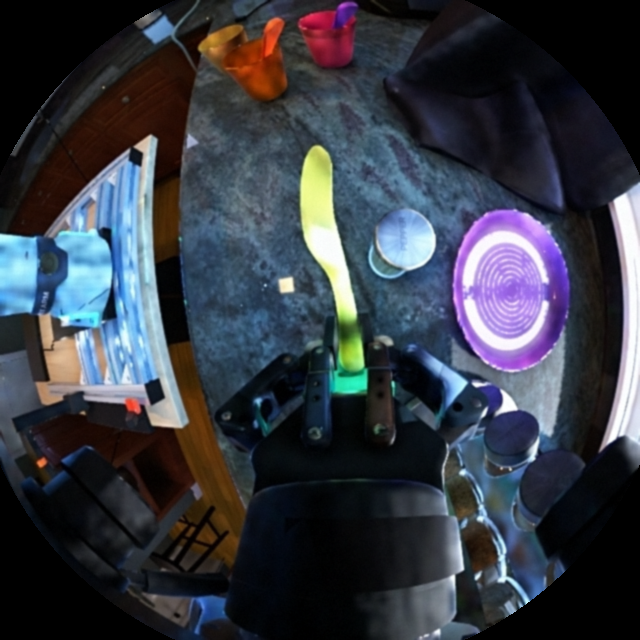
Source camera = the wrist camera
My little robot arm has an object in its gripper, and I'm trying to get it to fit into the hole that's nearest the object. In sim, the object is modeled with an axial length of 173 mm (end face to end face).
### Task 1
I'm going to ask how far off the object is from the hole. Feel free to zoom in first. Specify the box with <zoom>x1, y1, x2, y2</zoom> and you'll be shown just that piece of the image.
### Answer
<zoom>310, 300, 410, 400</zoom>
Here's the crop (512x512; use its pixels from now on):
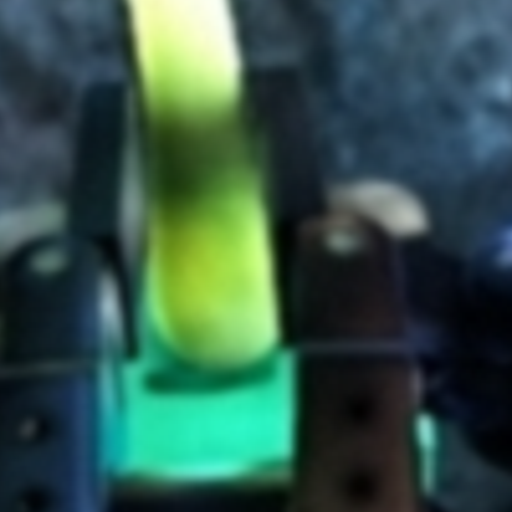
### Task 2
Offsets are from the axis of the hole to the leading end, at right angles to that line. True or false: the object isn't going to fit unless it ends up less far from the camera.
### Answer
True
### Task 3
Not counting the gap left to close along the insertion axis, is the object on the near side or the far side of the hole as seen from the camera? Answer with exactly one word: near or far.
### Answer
far
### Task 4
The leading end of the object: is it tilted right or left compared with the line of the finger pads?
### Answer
Right
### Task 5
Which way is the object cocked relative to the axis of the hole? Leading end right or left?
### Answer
Right
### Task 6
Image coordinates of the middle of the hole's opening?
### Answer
[209, 380]
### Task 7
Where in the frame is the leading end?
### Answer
[229, 361]
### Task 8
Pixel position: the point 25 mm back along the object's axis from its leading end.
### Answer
[209, 256]
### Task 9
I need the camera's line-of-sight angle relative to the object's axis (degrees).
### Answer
42
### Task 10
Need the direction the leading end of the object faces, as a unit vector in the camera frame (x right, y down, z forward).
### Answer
[0.22, 0.79, 0.57]
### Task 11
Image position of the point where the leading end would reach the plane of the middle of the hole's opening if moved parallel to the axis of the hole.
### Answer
[229, 365]
